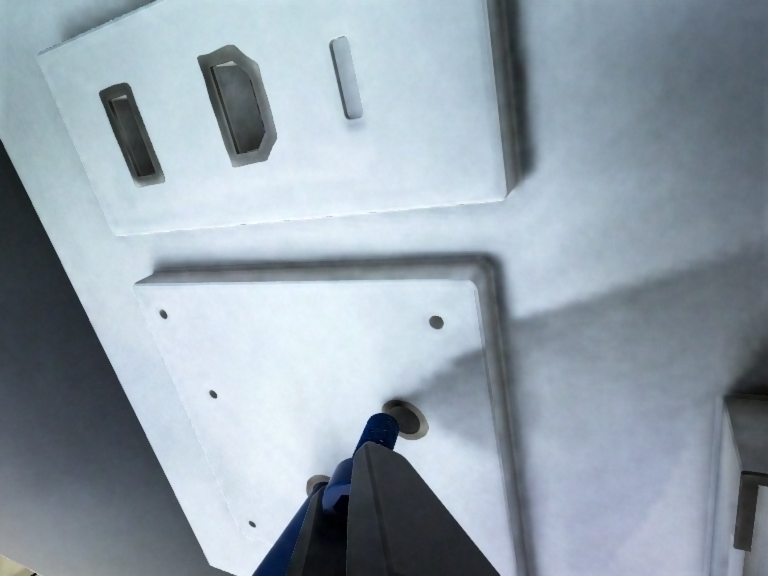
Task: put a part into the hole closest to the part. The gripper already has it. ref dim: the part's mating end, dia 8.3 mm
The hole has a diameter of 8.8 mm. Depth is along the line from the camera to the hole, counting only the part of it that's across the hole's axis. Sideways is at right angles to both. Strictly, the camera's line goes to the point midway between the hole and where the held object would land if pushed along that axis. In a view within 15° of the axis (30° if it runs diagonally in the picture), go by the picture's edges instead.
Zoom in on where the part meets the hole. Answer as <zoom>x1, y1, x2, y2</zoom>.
<zoom>320, 360, 440, 480</zoom>
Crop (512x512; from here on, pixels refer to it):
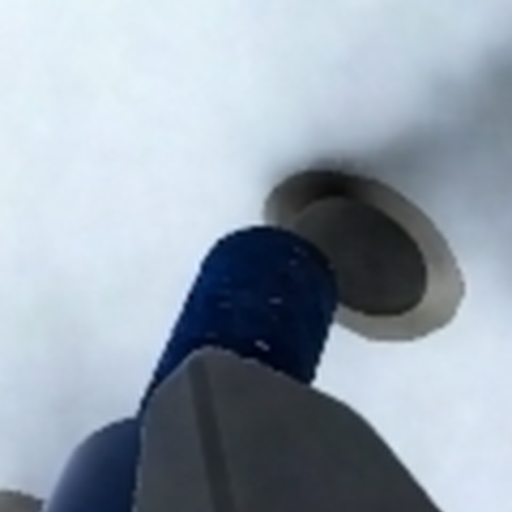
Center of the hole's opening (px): [359, 257]
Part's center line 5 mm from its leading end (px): [252, 332]
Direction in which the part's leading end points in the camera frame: [0.21, -0.30, 0.93]
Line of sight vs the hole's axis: 47.5°
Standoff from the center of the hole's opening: 4.1 mm
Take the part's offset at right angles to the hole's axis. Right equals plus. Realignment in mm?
3.7 mm
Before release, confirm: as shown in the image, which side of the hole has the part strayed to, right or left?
Left
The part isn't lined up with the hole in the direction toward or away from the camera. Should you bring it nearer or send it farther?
Nearer
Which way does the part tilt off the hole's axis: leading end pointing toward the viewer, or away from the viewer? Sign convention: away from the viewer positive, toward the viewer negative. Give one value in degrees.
14.0
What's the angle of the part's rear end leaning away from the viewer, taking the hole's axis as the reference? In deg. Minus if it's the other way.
-14.0
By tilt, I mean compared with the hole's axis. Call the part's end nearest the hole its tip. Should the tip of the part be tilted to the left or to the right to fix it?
The tip should be tilted to the right.
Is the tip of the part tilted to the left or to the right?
The tip is tilted to the left.
